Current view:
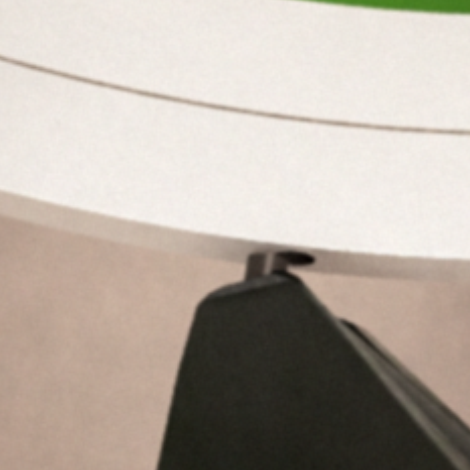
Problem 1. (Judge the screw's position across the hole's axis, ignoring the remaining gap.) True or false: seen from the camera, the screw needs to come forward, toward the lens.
False
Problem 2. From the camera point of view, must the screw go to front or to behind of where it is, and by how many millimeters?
To behind, 2 mm
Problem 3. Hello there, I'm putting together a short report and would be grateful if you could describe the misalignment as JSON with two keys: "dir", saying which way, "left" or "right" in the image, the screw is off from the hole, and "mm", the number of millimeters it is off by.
{"dir": "left", "mm": 3}
